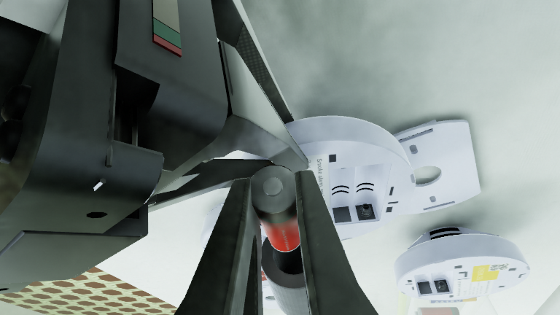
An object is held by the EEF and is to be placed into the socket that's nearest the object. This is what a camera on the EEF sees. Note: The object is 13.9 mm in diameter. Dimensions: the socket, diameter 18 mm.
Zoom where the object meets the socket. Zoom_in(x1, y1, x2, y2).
zoom_in(190, 125, 380, 315)
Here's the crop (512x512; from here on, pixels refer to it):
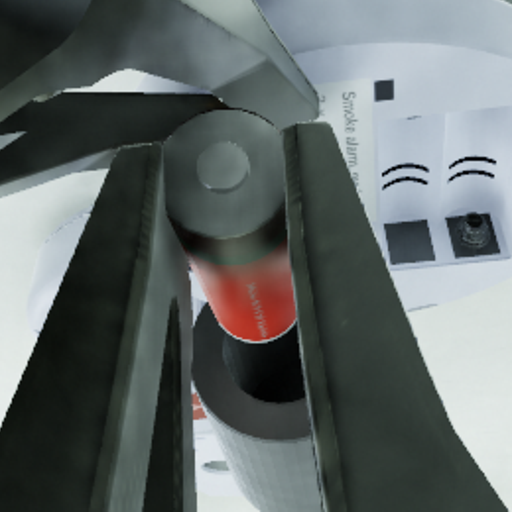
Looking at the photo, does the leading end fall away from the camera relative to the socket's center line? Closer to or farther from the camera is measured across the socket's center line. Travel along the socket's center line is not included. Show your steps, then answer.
Leading end at (257, 296), socket at (280, 345)
Gap along the axis ≈ 8.4 mm
Pushed straight in, it lands at (263, 321)
Its miss has a component of 26.9 px away from the camera
Scale that way ≈ 5.96 px/mm
Offset = 26.9 / 5.96 = 4.5 mm
=> Yes
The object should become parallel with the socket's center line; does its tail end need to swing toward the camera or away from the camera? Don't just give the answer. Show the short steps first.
Leading end at (257, 296)
50 mm back along its center line: (222, 165)
If it were straight, that would be at (203, 70)
The difference has a component of 87.1 px toward the camera
At about 7.36 px/mm, that's 87.1 / 7.36 = 11.8 mm
Its tail end leans asin(11.8 / 50) = 14° that way, so its leading end points away from the camera
=> Away
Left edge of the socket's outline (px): (223, 358)
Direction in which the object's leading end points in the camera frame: [0.08, 0.48, 0.87]
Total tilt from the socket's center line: 14°
